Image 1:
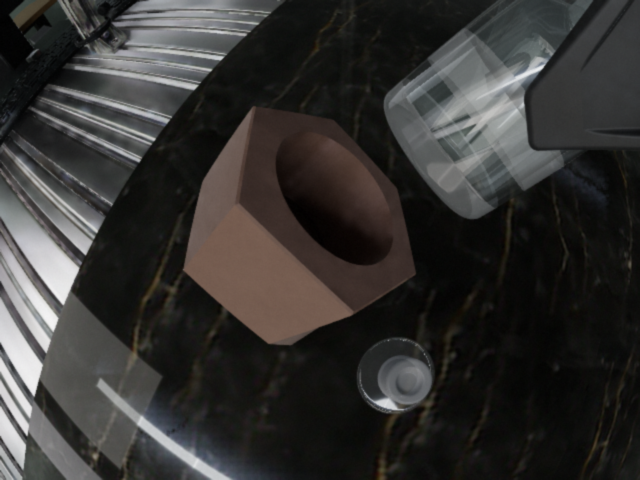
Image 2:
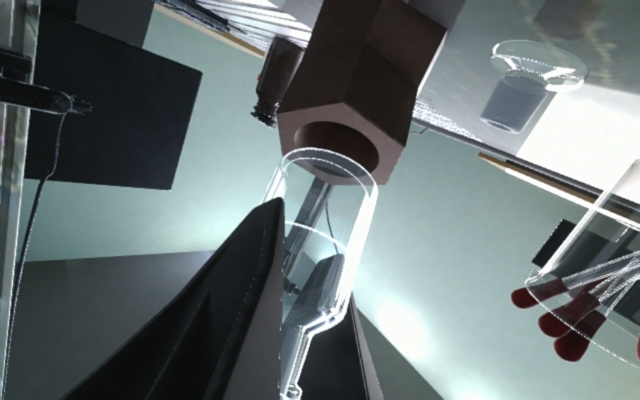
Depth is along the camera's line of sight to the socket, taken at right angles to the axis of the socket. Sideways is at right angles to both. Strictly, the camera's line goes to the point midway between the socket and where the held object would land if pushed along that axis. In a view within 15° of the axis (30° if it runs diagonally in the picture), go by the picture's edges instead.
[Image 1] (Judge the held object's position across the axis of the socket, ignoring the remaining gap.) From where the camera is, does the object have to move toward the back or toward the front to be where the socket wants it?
front
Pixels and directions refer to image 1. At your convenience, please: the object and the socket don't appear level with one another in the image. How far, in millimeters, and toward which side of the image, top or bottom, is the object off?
Toward the bottom, 7 mm
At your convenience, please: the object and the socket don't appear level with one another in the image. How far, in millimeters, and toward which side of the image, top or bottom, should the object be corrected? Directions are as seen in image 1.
Toward the top, 7 mm
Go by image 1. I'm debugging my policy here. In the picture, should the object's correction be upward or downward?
Upward
